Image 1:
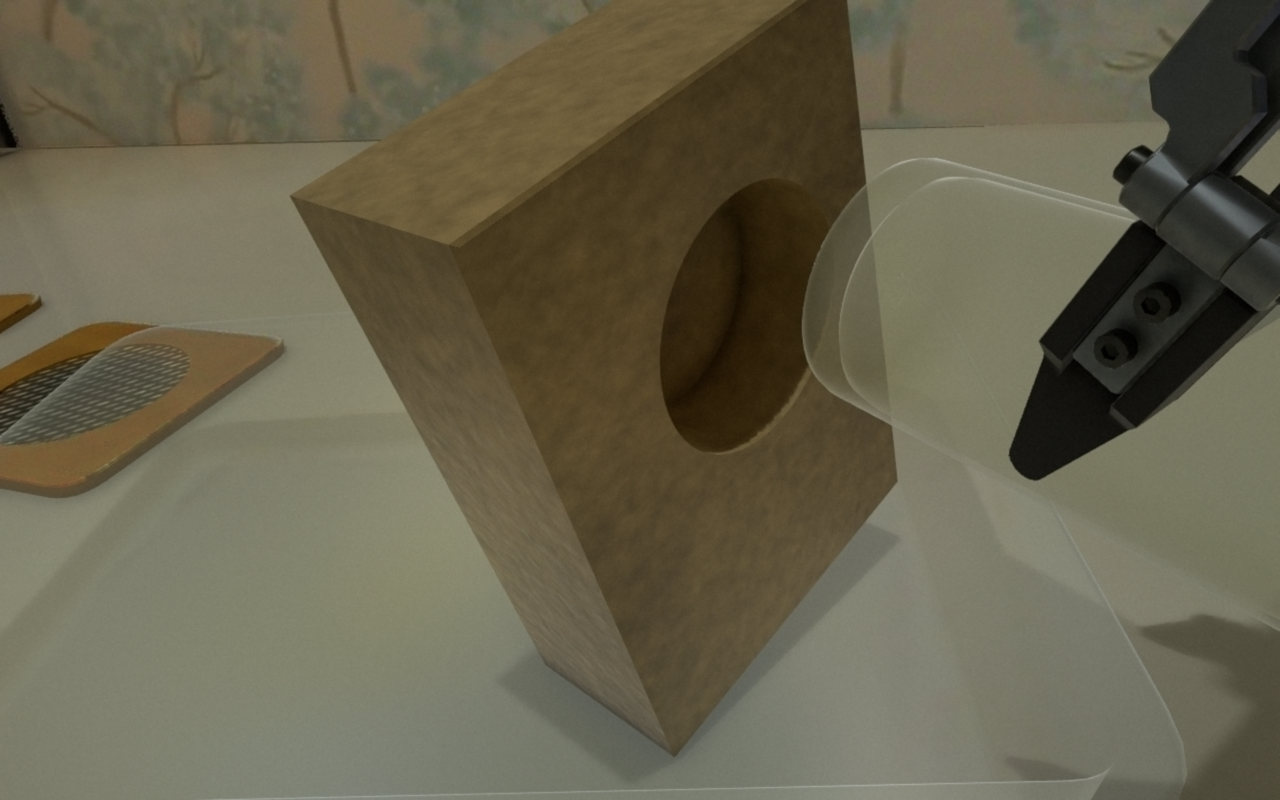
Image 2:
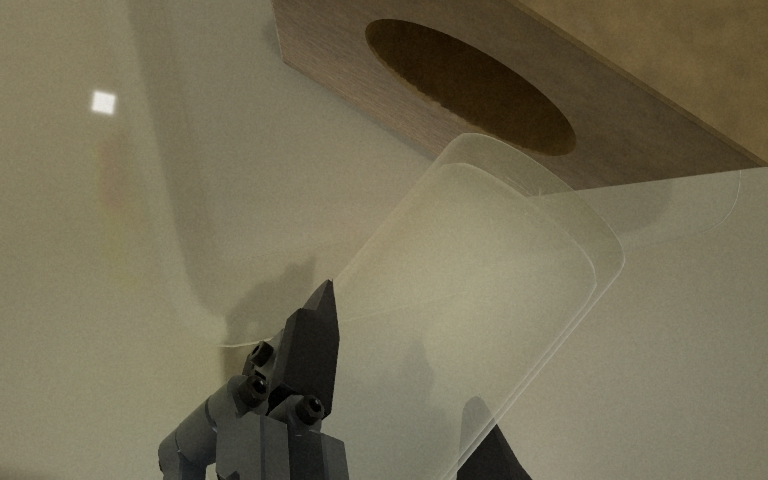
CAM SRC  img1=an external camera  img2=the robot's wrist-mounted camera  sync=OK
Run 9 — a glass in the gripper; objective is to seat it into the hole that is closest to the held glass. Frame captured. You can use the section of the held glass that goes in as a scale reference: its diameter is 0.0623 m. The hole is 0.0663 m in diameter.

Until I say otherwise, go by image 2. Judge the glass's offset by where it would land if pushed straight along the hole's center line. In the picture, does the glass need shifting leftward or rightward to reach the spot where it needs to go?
It needs shifting leftward.
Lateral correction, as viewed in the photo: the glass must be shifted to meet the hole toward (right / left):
Left
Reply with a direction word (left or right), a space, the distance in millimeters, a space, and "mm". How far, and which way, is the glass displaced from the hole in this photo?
right 33.3 mm
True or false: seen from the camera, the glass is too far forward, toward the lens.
False
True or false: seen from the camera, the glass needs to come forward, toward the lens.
True
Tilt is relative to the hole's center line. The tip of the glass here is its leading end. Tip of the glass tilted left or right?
Right
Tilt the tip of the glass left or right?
Left
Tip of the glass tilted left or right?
Right
